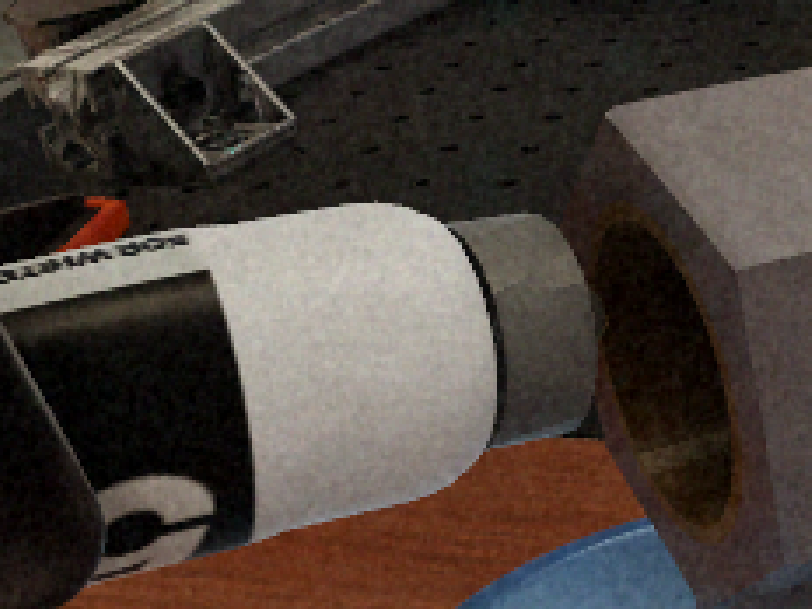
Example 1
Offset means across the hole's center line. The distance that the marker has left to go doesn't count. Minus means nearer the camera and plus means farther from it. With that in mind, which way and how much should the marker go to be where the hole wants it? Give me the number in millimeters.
-3.7 mm

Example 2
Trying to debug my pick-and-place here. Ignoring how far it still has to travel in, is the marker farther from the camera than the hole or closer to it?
Farther

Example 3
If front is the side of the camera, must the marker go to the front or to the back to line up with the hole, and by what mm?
To the front, 3.7 mm.

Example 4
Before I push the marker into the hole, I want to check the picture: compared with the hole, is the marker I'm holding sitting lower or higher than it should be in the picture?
higher

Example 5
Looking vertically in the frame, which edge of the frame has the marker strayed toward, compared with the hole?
The top edge

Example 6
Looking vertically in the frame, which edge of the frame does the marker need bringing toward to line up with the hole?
The bottom edge

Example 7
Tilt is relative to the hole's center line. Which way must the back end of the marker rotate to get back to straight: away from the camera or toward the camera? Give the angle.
Away from the camera, 9.9°

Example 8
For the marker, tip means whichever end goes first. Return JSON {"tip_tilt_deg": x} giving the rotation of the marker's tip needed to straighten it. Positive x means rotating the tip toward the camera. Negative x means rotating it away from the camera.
{"tip_tilt_deg": 9.9}

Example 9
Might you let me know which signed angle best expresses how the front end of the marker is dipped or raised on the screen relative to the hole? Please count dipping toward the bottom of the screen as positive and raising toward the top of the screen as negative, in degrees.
+5.1°

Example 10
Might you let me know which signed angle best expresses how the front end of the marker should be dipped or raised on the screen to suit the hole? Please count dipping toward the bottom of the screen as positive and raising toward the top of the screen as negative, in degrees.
-5.1°
